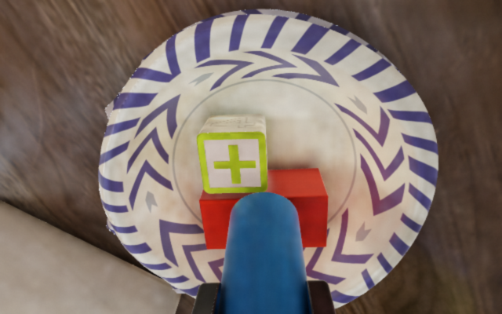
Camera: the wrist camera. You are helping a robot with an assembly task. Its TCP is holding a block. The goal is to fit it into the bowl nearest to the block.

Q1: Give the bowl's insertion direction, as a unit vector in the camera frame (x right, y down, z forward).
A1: [0.05, -0.40, 0.92]
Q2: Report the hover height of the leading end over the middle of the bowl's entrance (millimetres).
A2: 6.7 mm
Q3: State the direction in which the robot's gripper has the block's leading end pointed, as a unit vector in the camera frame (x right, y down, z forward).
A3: [0.03, -0.52, 0.86]
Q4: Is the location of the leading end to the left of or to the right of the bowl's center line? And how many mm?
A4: Left, 0.6 mm
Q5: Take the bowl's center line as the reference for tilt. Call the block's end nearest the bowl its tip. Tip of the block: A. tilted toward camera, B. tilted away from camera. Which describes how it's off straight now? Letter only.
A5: A
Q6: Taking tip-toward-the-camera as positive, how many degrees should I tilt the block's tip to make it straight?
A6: -8 degrees
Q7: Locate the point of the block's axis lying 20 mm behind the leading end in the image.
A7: (264, 254)
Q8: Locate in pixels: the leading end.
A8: (264, 218)
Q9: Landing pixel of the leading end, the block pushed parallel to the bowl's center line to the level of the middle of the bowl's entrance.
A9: (264, 210)
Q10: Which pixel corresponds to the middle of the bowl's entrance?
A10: (265, 199)
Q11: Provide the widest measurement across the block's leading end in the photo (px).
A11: 68 px
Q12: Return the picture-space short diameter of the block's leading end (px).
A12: 51 px
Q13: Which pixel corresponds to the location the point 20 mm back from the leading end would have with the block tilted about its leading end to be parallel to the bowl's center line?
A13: (263, 249)
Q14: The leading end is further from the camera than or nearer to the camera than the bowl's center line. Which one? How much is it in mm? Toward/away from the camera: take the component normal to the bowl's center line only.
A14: Further, 5.7 mm
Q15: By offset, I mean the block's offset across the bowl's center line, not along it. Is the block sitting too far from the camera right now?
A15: Yes
